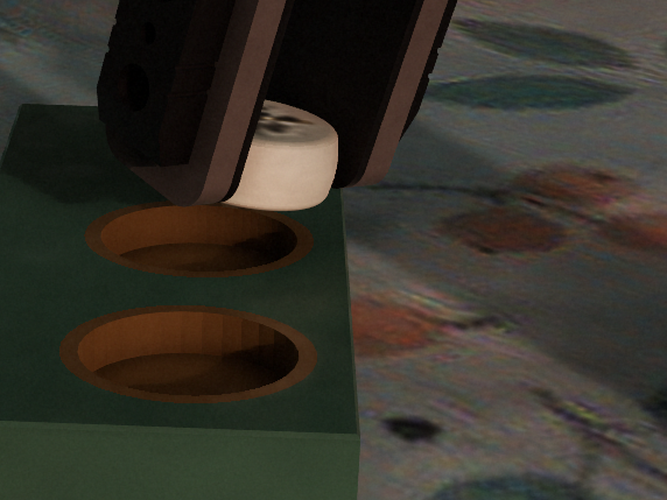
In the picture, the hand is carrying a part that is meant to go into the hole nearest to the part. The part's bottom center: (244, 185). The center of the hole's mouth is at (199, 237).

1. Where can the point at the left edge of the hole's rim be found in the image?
(101, 234)
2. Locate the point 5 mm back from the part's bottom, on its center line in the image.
(250, 152)
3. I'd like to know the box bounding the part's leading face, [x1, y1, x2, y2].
[162, 157, 326, 214]
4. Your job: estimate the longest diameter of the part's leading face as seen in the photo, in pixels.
166 px
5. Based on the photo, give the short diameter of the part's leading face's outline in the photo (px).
49 px
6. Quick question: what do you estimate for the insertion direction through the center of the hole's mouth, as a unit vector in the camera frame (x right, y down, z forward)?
[-0.03, 0.92, 0.40]
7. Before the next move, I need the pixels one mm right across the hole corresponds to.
6.8
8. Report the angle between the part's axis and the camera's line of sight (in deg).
73°
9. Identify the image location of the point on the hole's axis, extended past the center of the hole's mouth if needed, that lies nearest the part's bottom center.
(200, 176)
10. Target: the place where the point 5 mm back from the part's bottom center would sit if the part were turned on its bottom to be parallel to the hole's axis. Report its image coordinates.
(246, 151)
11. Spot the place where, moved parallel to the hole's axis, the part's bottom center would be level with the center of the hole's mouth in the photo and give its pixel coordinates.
(242, 246)
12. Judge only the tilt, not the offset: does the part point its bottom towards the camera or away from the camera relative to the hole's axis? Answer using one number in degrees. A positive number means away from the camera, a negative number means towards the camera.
-1
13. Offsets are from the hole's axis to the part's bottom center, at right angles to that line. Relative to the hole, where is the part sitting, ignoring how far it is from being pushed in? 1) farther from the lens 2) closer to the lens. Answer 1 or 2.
2
